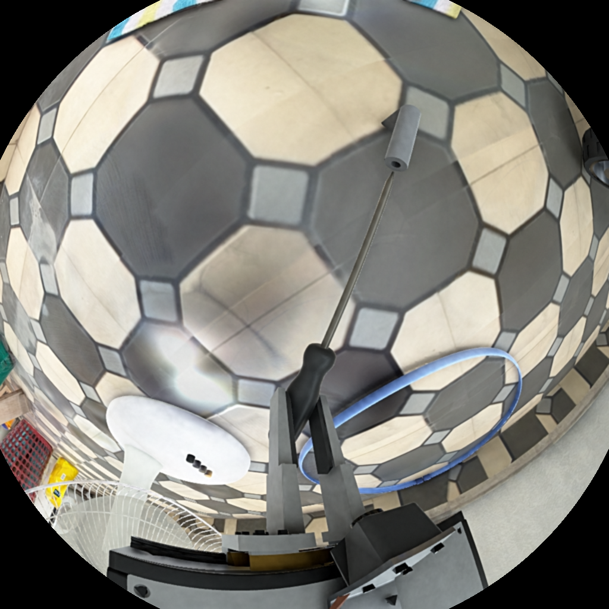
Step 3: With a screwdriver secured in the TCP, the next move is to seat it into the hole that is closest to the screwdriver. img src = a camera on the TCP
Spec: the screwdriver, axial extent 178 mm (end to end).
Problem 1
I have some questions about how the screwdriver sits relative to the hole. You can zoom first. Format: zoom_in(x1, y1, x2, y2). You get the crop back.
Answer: zoom_in(340, 140, 440, 240)
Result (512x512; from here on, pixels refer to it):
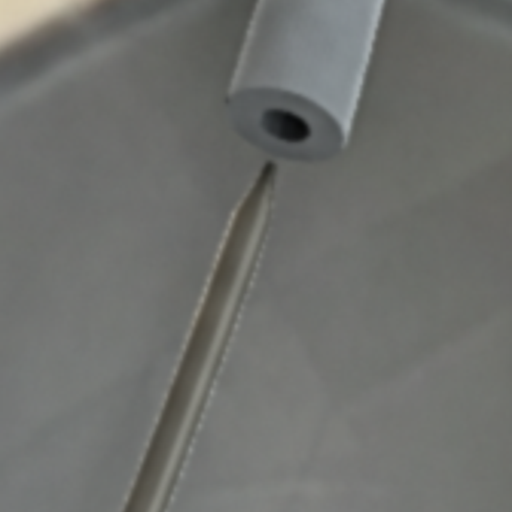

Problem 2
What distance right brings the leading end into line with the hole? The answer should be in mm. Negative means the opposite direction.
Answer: 0.1
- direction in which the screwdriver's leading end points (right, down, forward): [0.37, -0.92, -0.12]
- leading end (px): [271, 165]
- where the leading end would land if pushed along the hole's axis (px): [276, 149]
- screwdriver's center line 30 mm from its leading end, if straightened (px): [198, 390]

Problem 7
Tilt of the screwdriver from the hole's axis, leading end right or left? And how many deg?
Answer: right, 1.5°
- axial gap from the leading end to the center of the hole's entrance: 2.4 mm

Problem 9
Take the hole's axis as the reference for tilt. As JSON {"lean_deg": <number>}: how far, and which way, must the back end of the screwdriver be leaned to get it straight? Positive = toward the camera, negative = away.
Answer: {"lean_deg": 1.5}

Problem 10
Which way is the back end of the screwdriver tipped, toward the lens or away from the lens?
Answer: Away from the lens
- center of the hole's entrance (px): [284, 125]

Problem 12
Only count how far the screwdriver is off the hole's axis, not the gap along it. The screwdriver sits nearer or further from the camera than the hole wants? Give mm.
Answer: Further, 5.2 mm.
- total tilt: 2.1°
